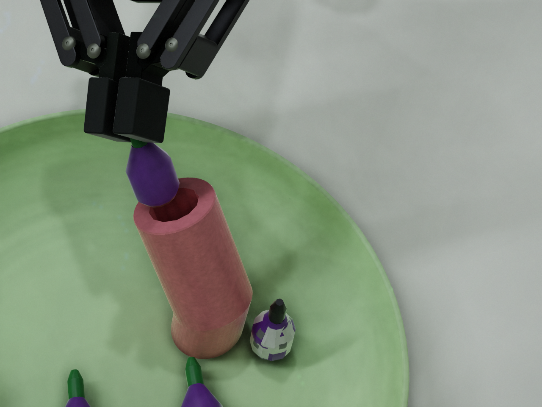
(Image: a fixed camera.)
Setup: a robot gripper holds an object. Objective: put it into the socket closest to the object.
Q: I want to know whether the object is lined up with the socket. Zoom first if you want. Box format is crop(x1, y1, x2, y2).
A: crop(110, 130, 240, 260)
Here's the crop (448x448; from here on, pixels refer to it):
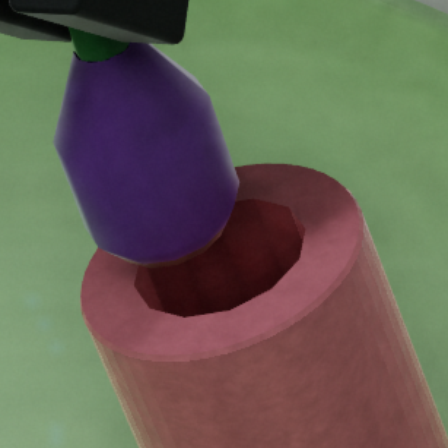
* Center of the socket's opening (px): [219, 257]

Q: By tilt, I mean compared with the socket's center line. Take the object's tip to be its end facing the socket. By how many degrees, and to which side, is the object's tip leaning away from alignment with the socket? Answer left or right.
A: 2 degrees, left
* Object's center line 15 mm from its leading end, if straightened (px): [122, 113]
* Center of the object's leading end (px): [172, 233]
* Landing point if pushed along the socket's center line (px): [182, 258]
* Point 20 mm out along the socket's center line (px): [154, 96]

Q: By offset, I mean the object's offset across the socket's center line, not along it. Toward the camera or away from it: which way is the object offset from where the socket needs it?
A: Away

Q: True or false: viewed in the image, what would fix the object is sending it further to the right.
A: True

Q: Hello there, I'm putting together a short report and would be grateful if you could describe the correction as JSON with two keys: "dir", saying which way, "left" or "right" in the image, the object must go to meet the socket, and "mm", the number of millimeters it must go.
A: {"dir": "right", "mm": 3.3}
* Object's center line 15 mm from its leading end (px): [128, 110]
